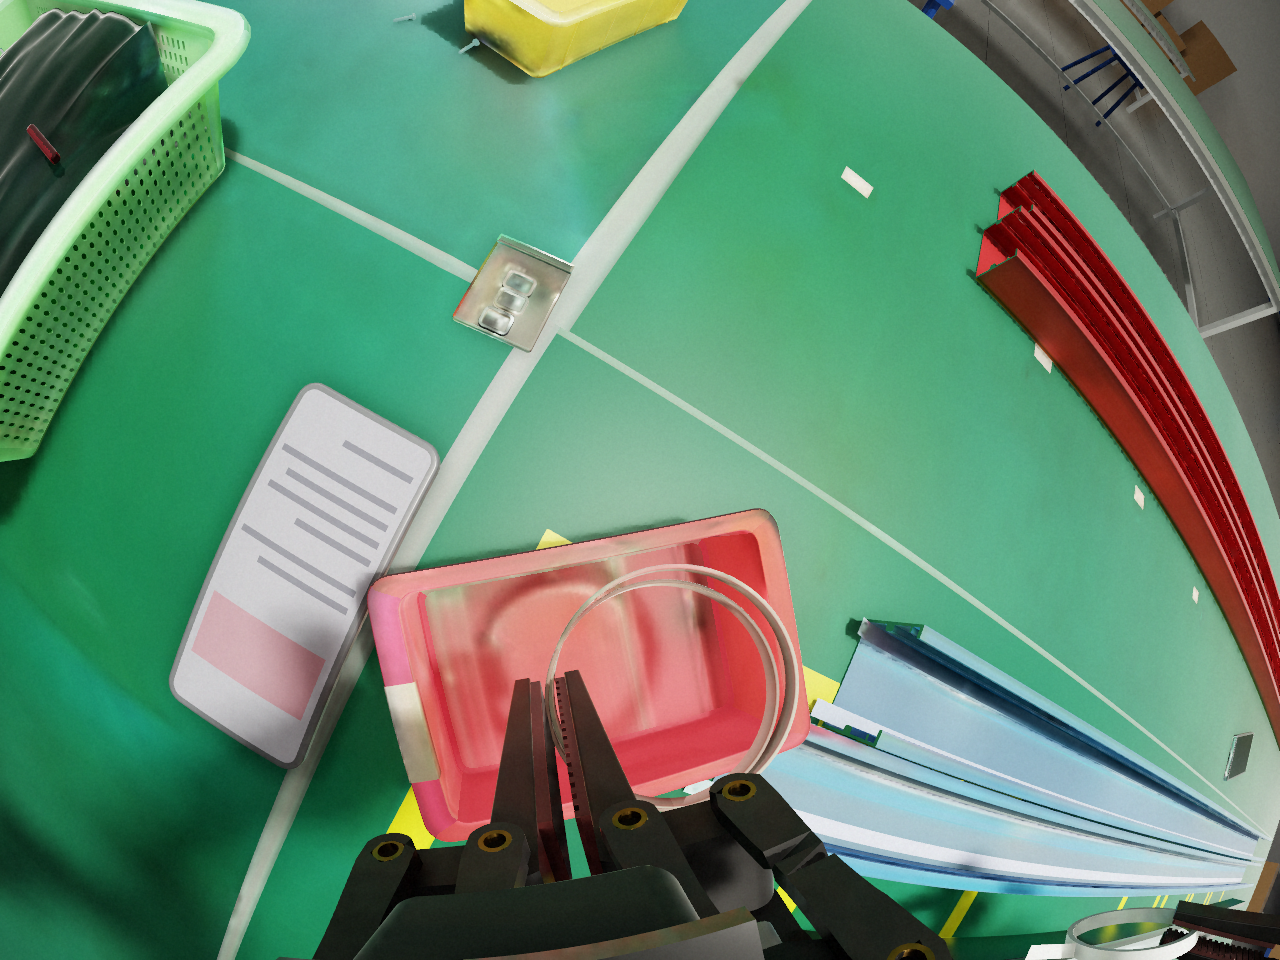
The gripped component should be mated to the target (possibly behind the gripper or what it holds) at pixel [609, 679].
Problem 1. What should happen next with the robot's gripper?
Swing the gripped component's tail end 9° right and 6° down in the image, pivoting on its leading end. Move the gripped component 14.7 mm left. Then slide it straight in.
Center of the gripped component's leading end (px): [664, 691]
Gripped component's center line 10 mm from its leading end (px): [669, 695]
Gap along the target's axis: 15.7 mm
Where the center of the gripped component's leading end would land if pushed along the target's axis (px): [650, 682]
